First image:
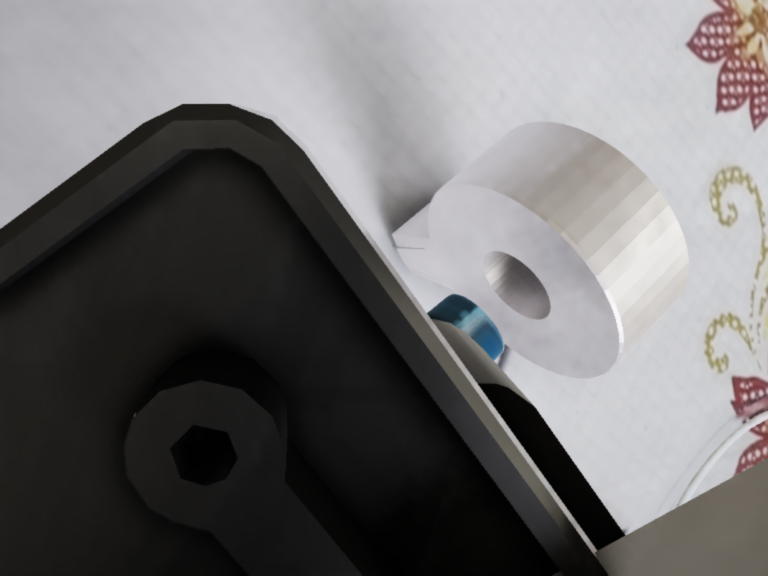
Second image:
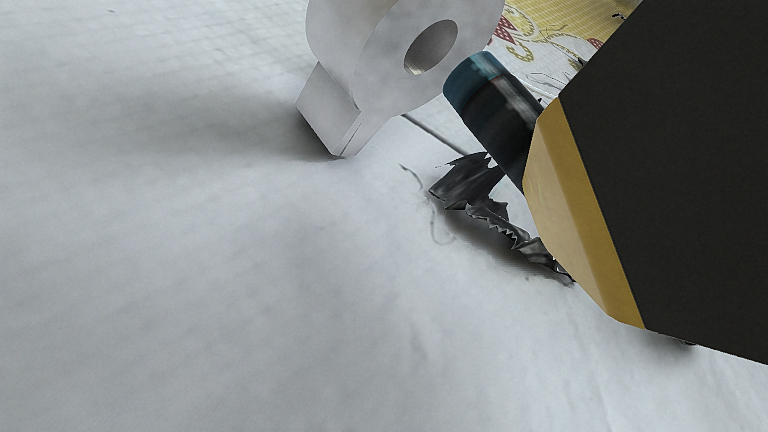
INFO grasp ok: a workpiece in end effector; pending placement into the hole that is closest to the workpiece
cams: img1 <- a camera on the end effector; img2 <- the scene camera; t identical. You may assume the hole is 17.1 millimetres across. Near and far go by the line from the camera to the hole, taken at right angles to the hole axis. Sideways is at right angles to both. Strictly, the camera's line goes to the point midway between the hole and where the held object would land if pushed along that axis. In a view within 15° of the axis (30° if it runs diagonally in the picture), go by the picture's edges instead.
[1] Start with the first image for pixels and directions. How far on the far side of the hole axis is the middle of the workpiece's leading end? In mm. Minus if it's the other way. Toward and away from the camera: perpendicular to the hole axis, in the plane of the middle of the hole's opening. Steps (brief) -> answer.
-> The first image: leading end at (475, 324), hole at (515, 285)
The second image: leading end at (467, 74), hole at (430, 48)
Let g be the gap along the axis, d the offset away from the first image's camera, and s the offset downward in the first image
s ≈ 0.0 mm
In the first image it looks 10.4 mm out along the axis: 0.88 g + 0.48 d = 10.4
In the second image it looks 2.1 mm across the axis (right is positive): -0.62 d + 0.78 s = 2.1
Solving: g = 13.7 mm, d = -3.4 mm
Answer: -3.4
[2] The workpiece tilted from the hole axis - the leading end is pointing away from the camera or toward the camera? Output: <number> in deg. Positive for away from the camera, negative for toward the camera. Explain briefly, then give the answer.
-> If it were straight, the workpiece would be seen about 66° from end-on
It's seen about 68° from end-on
Its tail end leans 68 - 66 = 2° away from the camera, so its leading end points toward the camera
Answer: -2
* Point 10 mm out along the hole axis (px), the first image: (482, 317)
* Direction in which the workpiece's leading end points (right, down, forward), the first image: [0.72, -0.61, 0.33]
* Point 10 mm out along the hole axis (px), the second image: (454, 74)
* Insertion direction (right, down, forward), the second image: [-0.56, -0.76, 0.34]
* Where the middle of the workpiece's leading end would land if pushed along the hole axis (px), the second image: (433, 38)
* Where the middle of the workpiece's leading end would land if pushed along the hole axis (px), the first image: (521, 280)
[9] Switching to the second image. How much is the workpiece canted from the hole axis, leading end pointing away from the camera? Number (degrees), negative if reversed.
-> -1
